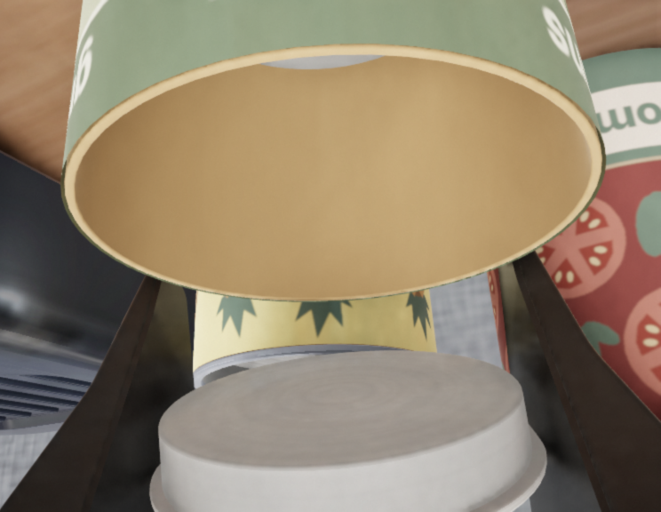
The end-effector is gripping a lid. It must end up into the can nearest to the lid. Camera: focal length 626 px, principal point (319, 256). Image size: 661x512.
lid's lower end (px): (338, 392)
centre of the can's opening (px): (332, 220)
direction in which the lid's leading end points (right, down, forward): [-0.11, -0.99, -0.07]
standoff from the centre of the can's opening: 15 mm
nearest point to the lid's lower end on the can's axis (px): (338, 337)
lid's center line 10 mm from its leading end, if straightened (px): (341, 455)
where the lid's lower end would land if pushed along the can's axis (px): (333, 307)

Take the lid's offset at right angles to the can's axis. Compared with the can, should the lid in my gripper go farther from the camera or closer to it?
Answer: It should go closer to the camera.

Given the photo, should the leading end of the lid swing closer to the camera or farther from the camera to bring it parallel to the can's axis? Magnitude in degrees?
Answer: 27° farther

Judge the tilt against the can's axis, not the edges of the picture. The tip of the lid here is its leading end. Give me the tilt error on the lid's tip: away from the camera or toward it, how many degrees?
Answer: Toward the camera, 27°

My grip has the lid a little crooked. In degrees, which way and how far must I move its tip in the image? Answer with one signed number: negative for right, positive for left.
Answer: -3°
